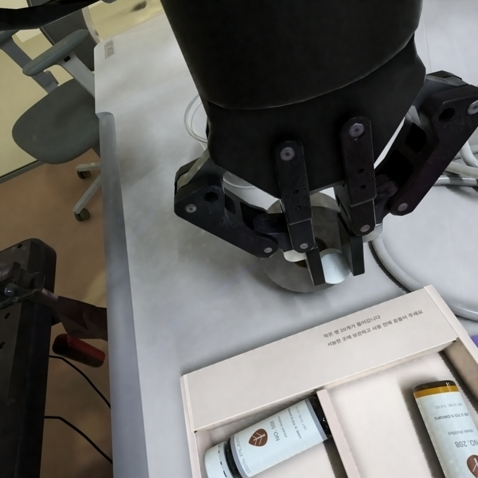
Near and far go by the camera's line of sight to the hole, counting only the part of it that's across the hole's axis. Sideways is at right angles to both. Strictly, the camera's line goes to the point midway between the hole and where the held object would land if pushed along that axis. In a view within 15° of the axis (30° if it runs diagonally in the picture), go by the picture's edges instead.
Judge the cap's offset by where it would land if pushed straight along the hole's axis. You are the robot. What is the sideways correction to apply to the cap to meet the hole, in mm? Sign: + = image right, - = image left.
-10.8 mm

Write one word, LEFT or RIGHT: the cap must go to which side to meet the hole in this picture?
LEFT

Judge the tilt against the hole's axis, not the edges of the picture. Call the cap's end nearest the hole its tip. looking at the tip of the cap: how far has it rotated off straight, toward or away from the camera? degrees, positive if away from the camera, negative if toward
+14°

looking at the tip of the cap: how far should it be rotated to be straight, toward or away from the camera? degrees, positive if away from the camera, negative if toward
-14°
